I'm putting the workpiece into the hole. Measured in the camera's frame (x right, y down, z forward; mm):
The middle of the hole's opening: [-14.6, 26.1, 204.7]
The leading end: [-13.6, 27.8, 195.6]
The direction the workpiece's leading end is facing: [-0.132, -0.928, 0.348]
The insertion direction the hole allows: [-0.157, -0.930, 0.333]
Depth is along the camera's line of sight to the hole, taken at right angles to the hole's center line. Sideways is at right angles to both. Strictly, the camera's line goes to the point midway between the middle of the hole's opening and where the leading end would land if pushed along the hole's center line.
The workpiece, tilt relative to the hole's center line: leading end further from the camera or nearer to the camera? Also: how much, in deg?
0.8 degrees further
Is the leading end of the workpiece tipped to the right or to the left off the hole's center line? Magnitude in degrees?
1.5 degrees right
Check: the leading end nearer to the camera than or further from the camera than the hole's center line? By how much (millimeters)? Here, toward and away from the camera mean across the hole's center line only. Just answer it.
8.0 mm nearer
